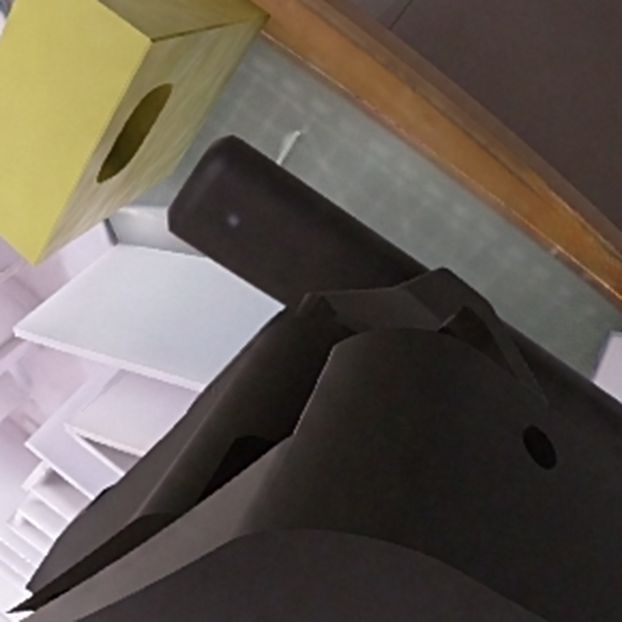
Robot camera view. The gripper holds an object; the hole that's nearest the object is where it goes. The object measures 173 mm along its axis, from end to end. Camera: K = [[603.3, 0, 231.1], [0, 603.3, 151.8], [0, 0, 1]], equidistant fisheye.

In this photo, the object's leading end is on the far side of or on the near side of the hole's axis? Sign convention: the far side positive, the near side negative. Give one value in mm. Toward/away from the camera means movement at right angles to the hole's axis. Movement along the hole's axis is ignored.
-5.3
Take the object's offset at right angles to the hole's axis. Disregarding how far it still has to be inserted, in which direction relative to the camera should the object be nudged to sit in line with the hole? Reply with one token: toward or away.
away
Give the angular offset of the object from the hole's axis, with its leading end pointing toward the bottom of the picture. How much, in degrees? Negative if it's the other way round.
4
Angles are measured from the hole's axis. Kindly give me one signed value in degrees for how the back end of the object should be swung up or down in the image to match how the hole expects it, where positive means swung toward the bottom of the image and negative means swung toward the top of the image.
+4°
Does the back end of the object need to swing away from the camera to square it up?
No
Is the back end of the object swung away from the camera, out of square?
Yes
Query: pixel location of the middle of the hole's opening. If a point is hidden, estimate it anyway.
[134, 134]
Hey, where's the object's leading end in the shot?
[189, 176]
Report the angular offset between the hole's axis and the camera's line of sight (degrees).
74
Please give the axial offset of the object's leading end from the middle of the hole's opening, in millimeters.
16.3
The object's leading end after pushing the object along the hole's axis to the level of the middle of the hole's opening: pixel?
[129, 128]
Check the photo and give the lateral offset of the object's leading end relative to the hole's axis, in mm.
5.3
